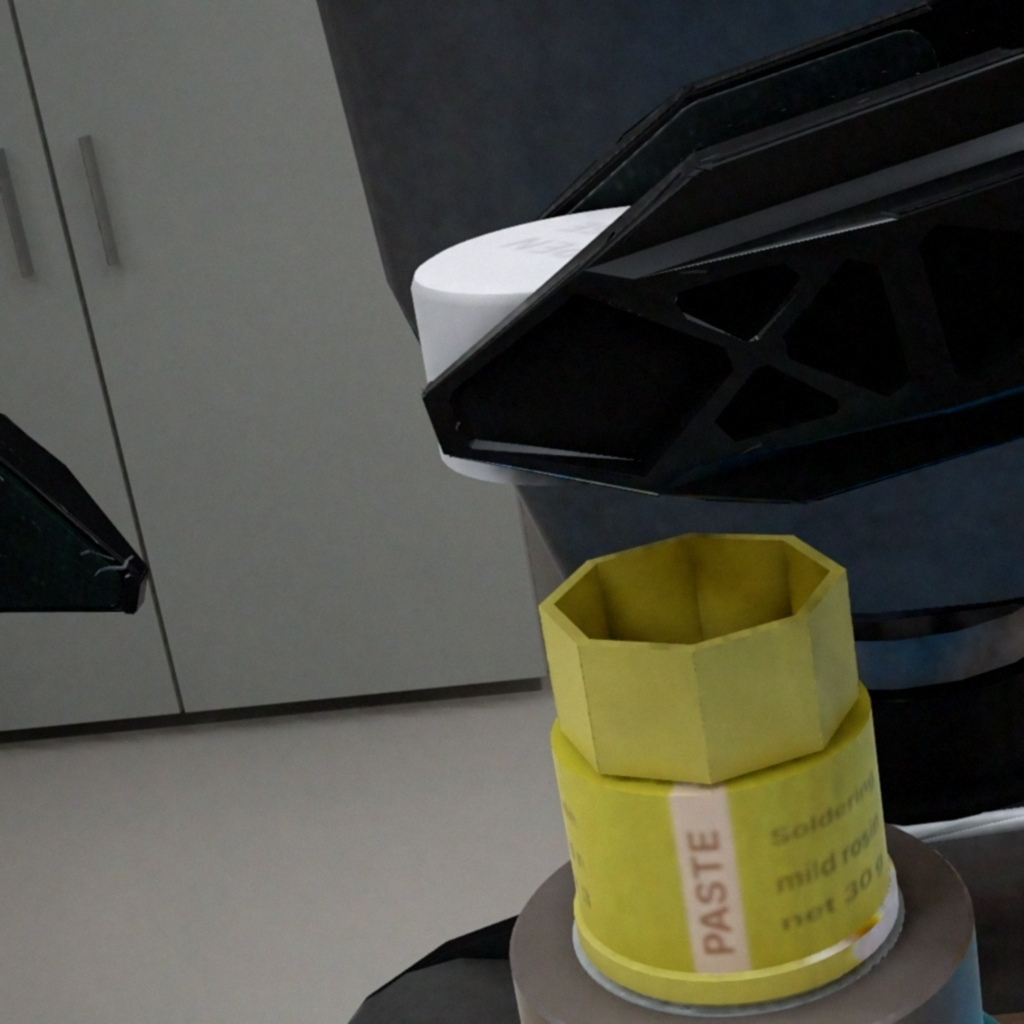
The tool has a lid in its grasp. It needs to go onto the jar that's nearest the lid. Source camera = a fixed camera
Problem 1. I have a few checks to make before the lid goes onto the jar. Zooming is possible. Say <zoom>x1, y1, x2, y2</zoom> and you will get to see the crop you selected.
<zoom>350, 280, 950, 880</zoom>
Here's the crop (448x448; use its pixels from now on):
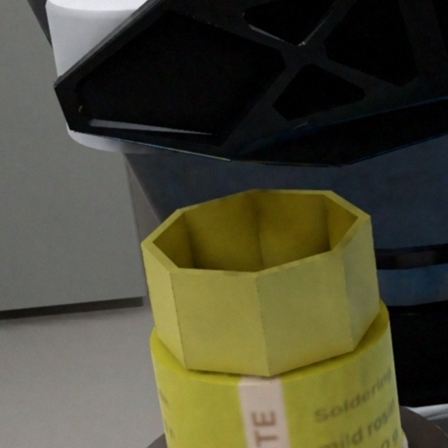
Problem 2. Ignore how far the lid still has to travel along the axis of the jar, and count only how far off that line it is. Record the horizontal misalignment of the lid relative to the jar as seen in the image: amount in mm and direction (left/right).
4.4 mm left
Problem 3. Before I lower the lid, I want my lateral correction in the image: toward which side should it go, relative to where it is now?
The right.
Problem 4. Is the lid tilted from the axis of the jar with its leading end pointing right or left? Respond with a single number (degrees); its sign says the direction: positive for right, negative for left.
0
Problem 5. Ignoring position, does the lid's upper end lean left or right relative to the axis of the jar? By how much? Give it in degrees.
0°
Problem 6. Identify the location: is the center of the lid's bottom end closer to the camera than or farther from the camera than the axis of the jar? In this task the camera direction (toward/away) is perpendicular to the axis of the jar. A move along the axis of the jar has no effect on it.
closer
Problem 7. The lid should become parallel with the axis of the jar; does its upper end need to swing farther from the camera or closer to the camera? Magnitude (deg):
1° closer
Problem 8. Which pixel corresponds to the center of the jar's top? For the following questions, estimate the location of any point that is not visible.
[254, 229]
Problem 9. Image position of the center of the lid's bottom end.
[202, 106]
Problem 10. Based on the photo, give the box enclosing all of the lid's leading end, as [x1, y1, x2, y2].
[67, 67, 339, 153]
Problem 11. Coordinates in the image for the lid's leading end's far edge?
[198, 71]
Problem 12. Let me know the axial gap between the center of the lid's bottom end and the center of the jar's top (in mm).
19.0
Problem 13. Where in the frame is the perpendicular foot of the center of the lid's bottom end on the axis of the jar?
[235, 93]
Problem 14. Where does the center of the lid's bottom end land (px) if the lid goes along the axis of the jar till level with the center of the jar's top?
[222, 244]
